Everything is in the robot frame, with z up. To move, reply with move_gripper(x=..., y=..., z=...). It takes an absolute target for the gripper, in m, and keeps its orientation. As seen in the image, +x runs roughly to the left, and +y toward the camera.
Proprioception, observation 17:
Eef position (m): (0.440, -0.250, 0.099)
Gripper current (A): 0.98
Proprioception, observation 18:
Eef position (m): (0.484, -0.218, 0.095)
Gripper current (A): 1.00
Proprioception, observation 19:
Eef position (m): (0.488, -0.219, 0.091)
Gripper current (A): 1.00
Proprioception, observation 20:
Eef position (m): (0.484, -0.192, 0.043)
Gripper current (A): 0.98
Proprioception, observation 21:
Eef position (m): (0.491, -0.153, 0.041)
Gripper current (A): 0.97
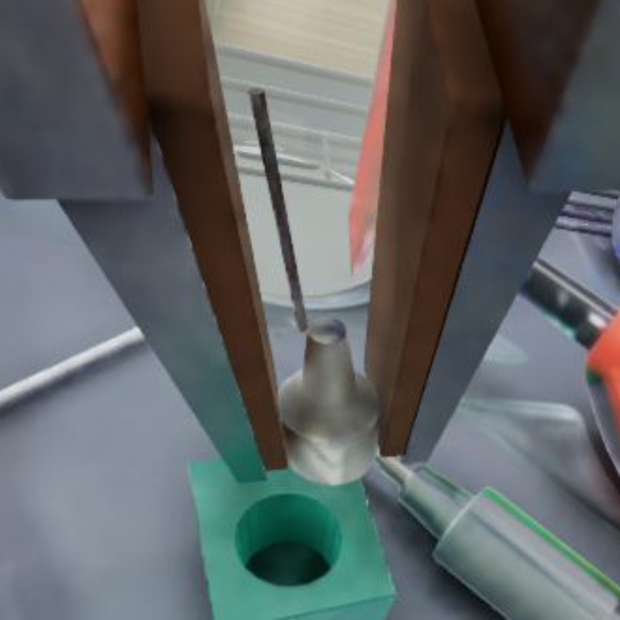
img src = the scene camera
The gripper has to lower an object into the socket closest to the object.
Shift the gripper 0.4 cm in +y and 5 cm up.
move_gripper(x=0.491, y=-0.149, z=0.091)
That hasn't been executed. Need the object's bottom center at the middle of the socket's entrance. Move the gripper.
move_gripper(x=0.495, y=-0.145, z=0.026)
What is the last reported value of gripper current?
0.97 A
